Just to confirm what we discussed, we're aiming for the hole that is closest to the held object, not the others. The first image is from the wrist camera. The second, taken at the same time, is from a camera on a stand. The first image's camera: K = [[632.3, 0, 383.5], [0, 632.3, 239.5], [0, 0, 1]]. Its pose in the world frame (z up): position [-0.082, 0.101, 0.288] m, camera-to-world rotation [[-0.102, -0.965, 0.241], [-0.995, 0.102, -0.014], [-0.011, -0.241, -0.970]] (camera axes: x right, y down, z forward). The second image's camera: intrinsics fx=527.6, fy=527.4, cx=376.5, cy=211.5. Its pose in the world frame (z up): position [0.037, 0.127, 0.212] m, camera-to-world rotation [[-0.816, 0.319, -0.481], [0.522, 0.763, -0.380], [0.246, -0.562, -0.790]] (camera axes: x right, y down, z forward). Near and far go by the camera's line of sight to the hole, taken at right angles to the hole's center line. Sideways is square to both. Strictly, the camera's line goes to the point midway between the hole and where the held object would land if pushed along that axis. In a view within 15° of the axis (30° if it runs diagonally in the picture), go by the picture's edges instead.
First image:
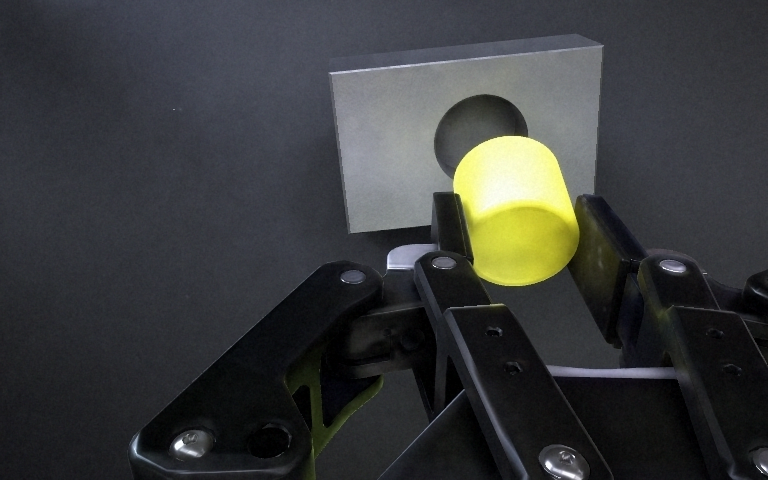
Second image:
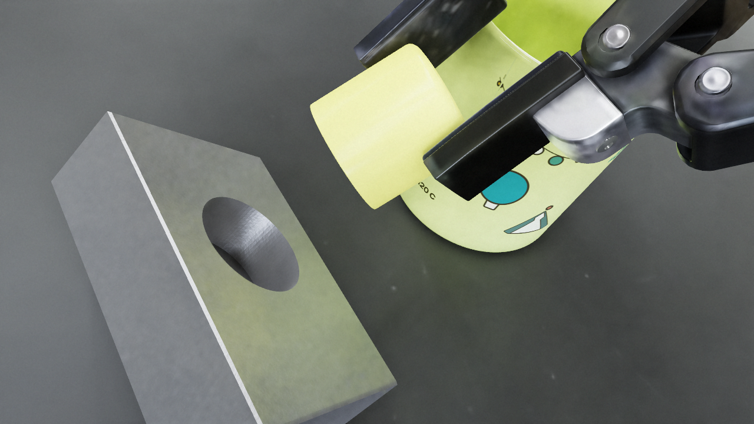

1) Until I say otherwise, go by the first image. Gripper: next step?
Tilt the held object's tail end 5° right and 15° up in the image, pivoting on its leading end. Move the held object 0.6 mm left and 1.6 mm up in the image. Then guide it straight in.

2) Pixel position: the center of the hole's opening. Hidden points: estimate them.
(481, 141)

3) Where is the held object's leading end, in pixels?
(506, 181)

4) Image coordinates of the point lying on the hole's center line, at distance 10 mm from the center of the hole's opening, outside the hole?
(487, 150)

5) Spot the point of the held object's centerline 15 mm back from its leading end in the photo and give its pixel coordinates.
(513, 212)

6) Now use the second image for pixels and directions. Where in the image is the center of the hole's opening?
(253, 242)

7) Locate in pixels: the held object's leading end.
(343, 157)

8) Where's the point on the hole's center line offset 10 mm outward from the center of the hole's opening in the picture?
(277, 219)

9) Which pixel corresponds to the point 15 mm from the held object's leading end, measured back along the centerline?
(394, 126)

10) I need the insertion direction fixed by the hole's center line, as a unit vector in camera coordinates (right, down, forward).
[-0.71, 0.64, 0.30]

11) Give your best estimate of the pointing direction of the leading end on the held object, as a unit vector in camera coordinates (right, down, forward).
[-0.85, 0.51, 0.11]

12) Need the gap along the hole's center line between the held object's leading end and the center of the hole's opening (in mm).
34.3

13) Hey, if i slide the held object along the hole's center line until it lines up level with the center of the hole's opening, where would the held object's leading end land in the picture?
(257, 241)

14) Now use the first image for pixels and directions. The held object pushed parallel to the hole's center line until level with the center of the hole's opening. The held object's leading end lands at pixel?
(482, 146)
